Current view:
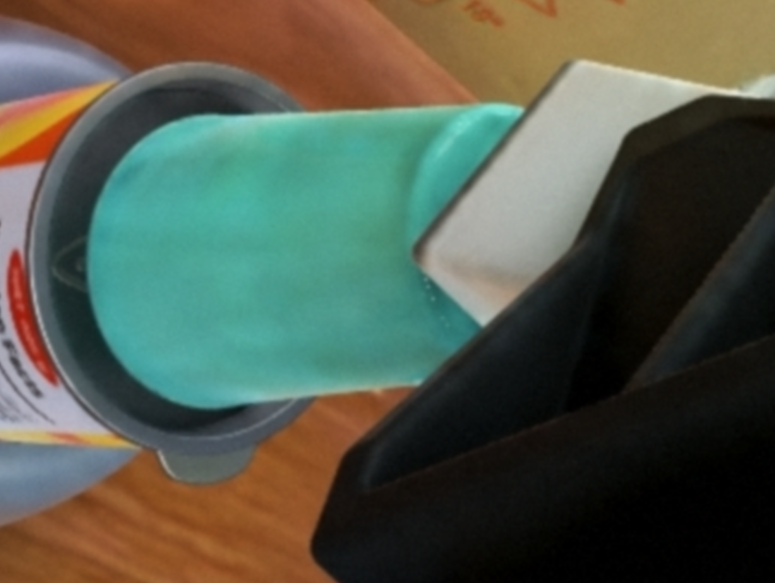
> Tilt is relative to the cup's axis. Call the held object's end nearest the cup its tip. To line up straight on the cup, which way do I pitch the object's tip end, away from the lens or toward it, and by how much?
Toward the lens, 19°
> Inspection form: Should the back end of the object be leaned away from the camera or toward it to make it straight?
The back end should be leaned 19° away from the camera.
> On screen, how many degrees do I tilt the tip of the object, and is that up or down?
10°, down
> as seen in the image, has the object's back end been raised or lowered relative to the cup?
it's been lowered.
